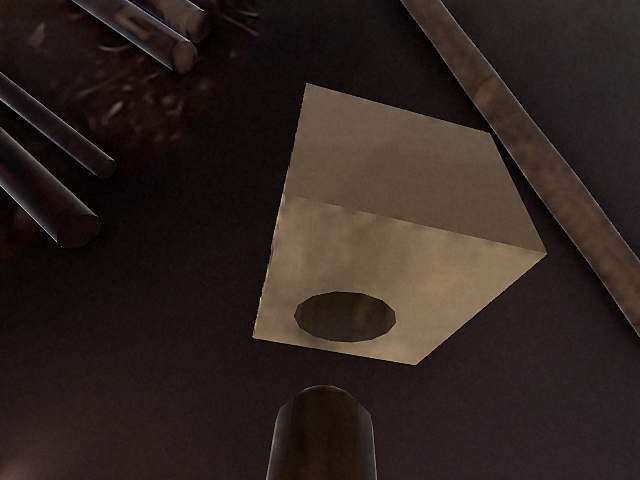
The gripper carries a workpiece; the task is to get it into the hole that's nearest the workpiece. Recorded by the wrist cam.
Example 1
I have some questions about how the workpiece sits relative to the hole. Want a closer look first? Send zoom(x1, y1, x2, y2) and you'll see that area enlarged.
zoom(180, 180, 480, 480)
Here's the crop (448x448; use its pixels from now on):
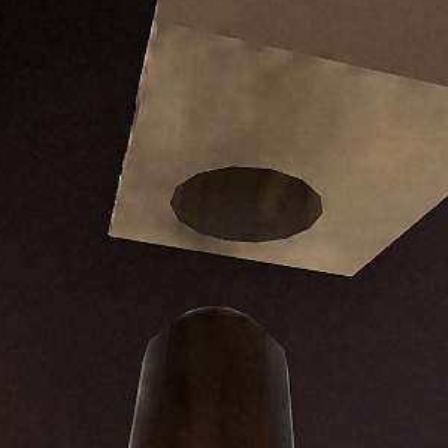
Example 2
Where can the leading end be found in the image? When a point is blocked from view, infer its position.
[216, 339]
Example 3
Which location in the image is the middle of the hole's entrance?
[245, 208]
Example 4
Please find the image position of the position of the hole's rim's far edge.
[243, 242]
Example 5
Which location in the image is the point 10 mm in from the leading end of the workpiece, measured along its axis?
[214, 385]
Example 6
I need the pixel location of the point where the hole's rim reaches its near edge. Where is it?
[248, 166]
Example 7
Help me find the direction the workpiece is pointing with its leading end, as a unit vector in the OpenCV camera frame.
[0.05, -0.46, 0.89]
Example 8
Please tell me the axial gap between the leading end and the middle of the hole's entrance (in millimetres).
22
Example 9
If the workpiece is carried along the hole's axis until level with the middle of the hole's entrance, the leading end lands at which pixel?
[221, 241]
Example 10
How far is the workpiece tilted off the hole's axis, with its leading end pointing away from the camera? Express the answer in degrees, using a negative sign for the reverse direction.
21
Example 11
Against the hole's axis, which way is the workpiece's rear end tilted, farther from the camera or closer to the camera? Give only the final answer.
closer
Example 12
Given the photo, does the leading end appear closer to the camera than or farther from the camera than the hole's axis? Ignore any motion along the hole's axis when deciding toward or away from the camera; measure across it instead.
farther
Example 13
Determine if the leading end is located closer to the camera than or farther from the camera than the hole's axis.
farther
